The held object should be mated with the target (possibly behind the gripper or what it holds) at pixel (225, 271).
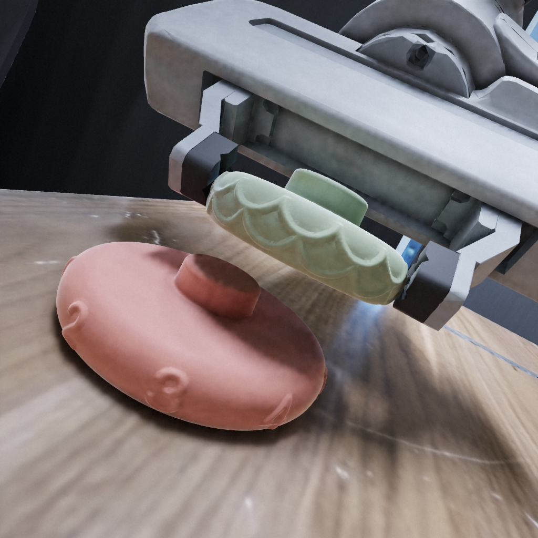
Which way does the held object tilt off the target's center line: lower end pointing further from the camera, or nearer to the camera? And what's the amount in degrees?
8° nearer
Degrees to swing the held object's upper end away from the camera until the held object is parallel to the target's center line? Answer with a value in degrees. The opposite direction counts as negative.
-8
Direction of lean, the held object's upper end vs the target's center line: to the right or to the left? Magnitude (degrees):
1° right
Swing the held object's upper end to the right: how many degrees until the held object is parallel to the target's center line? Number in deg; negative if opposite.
-1
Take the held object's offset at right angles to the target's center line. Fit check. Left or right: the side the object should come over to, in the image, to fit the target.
Left
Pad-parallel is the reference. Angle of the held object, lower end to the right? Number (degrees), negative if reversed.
0
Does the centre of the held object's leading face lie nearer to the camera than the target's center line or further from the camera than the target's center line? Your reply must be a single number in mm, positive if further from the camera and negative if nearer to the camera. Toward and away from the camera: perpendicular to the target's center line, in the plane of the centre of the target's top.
6.4
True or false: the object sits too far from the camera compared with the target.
True
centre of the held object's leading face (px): (293, 261)
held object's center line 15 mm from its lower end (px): (315, 219)
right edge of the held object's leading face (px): (378, 305)
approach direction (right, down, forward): [-0.44, 0.87, 0.24]
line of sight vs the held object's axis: 87°
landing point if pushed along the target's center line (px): (277, 291)
